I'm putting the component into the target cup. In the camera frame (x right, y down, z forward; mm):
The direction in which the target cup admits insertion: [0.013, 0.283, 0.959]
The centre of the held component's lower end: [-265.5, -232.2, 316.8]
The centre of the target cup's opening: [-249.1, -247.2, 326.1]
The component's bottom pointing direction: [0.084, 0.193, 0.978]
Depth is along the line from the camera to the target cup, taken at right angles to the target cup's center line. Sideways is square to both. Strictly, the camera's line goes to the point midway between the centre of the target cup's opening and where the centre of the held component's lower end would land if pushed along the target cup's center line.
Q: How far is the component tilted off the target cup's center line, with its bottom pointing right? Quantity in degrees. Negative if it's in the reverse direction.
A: 6
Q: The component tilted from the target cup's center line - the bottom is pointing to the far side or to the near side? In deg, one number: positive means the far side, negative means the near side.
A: 2
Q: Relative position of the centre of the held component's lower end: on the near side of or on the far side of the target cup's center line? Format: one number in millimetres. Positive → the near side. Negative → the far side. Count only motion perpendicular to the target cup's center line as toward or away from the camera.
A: 3.0
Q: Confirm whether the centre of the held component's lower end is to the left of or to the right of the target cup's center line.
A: Left
